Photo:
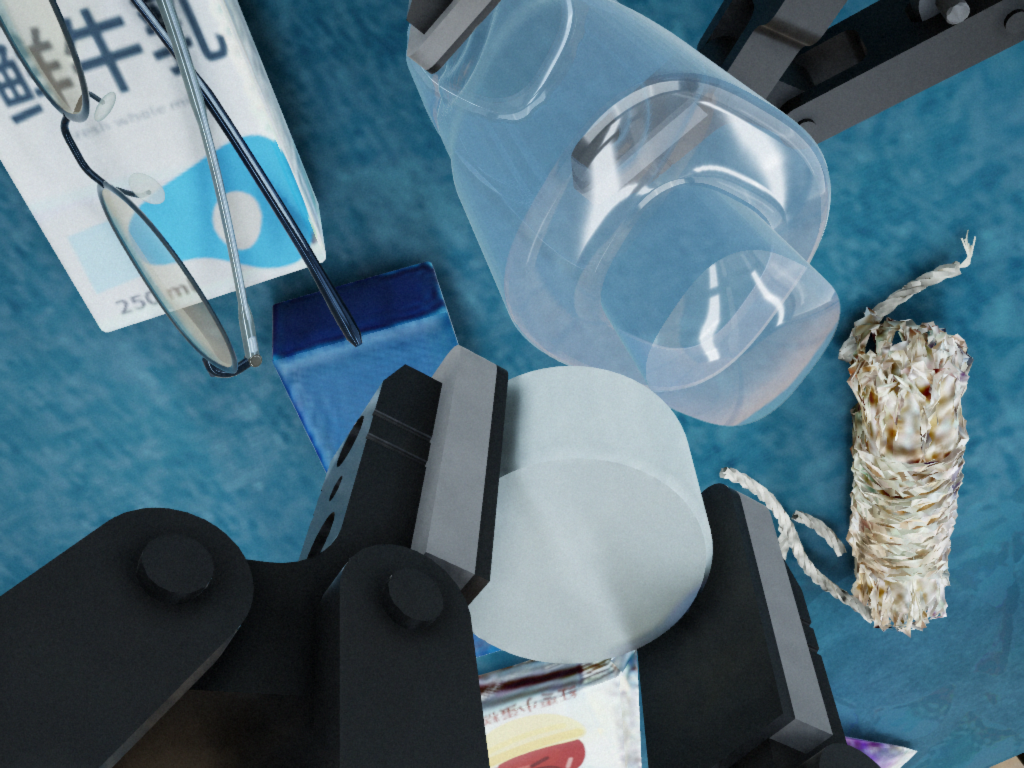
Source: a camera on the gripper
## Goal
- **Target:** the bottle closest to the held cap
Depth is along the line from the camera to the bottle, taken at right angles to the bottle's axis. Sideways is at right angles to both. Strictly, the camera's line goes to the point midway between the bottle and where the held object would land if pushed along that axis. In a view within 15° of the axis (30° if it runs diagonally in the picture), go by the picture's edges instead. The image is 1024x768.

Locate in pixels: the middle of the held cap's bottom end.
(566, 475)
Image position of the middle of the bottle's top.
(744, 344)
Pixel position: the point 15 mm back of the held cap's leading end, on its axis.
(571, 549)
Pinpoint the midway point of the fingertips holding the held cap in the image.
(574, 502)
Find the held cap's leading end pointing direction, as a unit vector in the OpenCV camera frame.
[0.01, -0.53, 0.85]
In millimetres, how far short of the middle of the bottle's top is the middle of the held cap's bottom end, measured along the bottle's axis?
4.8 mm
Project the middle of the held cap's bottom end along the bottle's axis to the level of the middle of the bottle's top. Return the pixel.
(557, 453)
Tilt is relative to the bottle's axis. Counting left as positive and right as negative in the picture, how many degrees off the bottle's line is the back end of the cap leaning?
10°
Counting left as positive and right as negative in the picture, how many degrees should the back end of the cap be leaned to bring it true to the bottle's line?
-10°
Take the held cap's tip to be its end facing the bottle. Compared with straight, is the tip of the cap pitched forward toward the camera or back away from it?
The tip is pitched back away from the camera.
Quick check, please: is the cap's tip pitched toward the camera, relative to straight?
No
